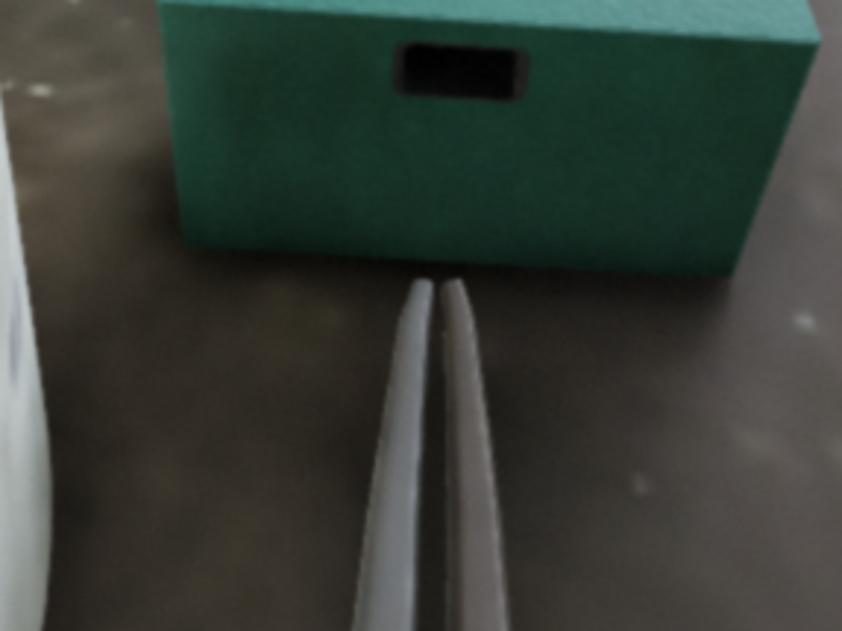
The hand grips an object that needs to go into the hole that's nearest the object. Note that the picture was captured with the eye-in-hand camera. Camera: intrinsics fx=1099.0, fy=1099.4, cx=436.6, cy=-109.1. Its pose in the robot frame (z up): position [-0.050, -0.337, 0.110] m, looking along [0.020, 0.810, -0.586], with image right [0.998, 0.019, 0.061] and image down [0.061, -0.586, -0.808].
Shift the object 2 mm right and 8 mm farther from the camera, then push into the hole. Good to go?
Not yet. That move goes the wrong way. Roll the object 3° clockwise, as seen from its rear end. Move the object 2 mm right and 8 mm closer to the camera. Then slide it straight in.
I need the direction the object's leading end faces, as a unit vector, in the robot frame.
[-0.01, 1.00, 0.02]
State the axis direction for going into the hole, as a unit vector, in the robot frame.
[0.00, 1.00, 0.00]
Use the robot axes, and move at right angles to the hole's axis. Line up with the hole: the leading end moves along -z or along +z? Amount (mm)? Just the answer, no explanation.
+z, 8 mm
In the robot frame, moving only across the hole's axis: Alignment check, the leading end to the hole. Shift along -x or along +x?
+x
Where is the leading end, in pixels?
(437, 284)
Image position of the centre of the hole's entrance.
(460, 72)
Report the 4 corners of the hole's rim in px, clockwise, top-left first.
(402, 43), (524, 51), (516, 100), (398, 92)
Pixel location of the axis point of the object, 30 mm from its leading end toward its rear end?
(434, 576)
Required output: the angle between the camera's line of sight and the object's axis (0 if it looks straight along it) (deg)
57°
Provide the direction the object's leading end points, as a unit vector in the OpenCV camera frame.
[0.01, -0.60, 0.80]
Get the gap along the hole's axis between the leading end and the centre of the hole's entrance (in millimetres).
25 mm
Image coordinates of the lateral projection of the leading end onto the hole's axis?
(460, 239)
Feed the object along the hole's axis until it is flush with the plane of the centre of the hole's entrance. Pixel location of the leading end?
(441, 115)
